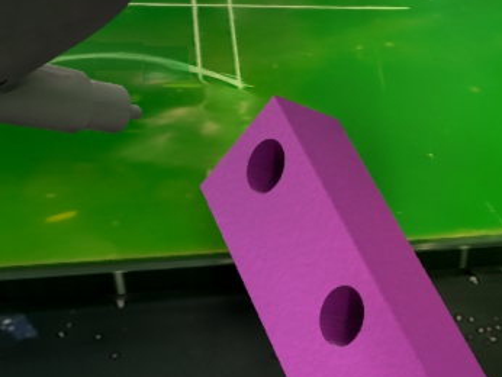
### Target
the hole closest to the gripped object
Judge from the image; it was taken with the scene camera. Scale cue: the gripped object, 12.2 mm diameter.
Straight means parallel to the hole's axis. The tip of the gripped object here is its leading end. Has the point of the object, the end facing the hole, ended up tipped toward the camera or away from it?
Away from it

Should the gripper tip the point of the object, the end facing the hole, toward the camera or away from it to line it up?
Toward the camera

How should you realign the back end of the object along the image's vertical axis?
Tilt it up

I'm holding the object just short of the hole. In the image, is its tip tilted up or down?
Up

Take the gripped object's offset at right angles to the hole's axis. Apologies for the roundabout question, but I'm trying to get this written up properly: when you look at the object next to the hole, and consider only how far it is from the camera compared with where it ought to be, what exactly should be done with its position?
Move it closer to the camera

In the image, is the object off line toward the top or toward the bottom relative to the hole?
Toward the top
